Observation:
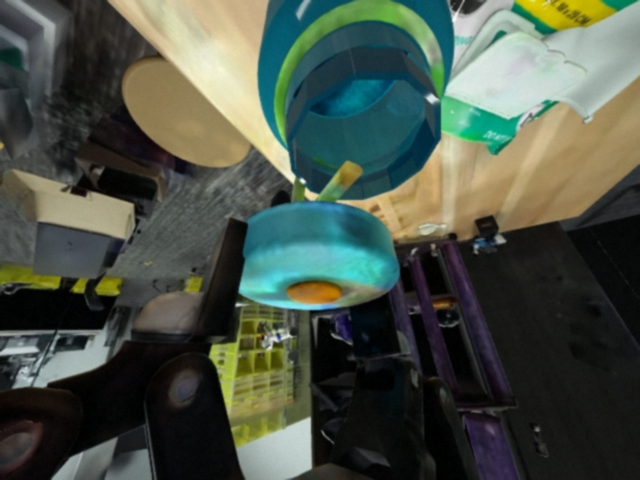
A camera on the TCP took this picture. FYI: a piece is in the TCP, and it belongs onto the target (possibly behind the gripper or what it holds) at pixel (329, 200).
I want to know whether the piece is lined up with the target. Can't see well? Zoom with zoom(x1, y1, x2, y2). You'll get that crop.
zoom(210, 160, 450, 400)
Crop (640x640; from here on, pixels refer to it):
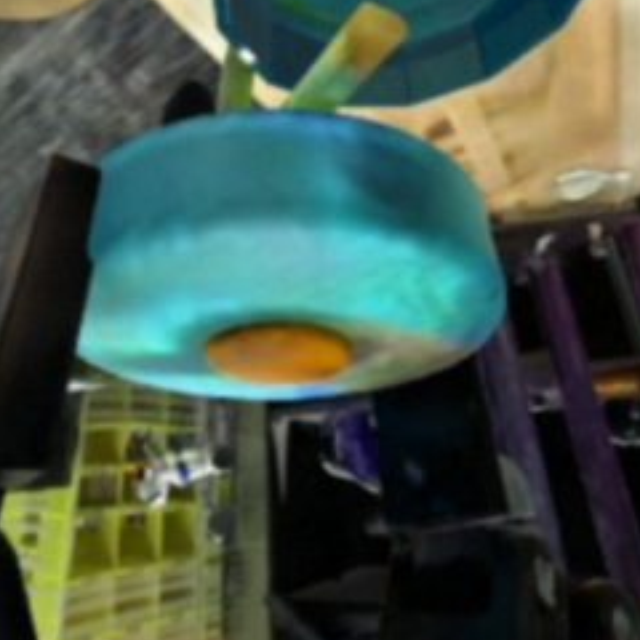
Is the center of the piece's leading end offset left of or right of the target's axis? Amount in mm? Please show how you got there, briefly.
Leading end at (277, 248), target at (318, 107)
Gap along the axis ≈ 28.6 mm
Pushed straight on, it lands at (273, 113)
Its miss has a component of 45.2 px left
Scale that way ≈ 5.13 px/mm
Offset = 45.2 / 5.13 = 8.8 mm
So: Left, 8.8 mm
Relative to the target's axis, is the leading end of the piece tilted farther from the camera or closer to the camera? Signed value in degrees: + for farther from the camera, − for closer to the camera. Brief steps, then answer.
If it were straight, the piece would be seen about 68° from end-on
It's seen about 59° from end-on
Its rear end leans 68 - 59 = 9° closer to the camera, so its leading end points farther from the camera
So: 9
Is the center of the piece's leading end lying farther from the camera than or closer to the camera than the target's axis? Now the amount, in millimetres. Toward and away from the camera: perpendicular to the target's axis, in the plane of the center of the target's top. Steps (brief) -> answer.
Leading end at (277, 248), target at (318, 107)
Gap along the axis ≈ 28.6 mm
Pushed straight on, it lands at (273, 113)
Its miss has a component of 3.2 px farther from the camera
Scale that way ≈ 3.12 px/mm
Offset = 3.2 / 3.12 = 1.0 mm
So: Farther, 1.0 mm
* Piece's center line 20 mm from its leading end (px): (280, 361)
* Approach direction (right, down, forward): [-0.04, -0.90, 0.44]
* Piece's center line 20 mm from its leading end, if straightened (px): (281, 366)
